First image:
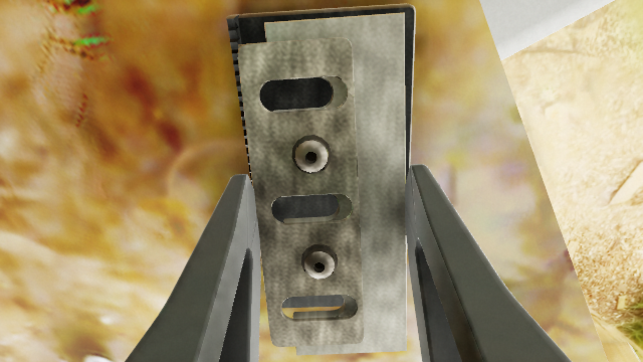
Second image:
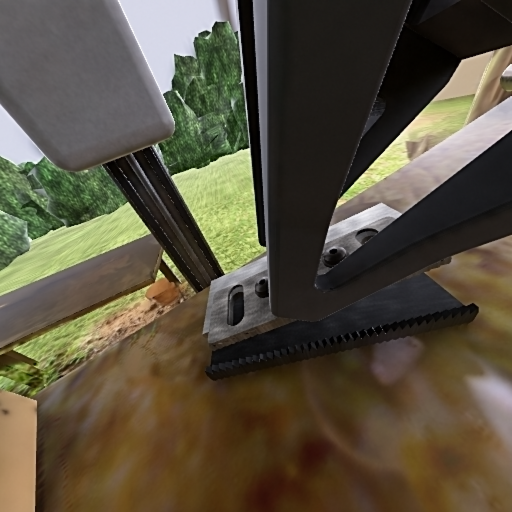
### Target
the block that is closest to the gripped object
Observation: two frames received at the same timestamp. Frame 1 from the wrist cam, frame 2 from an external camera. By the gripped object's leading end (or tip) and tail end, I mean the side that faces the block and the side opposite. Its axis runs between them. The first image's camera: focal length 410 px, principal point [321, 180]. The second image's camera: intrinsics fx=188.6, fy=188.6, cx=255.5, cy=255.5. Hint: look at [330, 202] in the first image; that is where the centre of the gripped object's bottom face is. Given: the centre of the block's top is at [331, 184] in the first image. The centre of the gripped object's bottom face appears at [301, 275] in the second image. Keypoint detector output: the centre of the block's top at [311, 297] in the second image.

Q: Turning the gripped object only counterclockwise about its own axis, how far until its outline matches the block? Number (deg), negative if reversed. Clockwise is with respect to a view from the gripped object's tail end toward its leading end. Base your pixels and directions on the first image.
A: 1
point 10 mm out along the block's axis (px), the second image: [307, 281]
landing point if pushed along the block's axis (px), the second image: [306, 298]
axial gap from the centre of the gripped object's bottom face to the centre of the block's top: 13.8 mm
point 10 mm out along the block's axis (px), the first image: [331, 202]
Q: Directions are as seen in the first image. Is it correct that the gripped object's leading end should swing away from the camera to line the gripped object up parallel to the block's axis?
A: no
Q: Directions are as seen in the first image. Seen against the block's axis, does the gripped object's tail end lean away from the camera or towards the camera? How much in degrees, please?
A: towards, 10 degrees
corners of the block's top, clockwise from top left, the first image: [222, 19], [414, 3], [409, 303], [273, 310]
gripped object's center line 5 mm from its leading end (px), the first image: [331, 209]
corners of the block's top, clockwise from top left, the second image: [217, 289], [383, 239], [475, 311], [209, 379]
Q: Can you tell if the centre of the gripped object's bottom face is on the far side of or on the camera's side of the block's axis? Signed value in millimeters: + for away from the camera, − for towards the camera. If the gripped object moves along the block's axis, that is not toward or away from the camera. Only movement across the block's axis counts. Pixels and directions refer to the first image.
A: -2.1
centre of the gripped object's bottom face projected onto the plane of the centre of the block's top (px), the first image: [331, 177]
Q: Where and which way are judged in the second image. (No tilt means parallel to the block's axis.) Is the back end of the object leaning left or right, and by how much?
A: Left, 10°
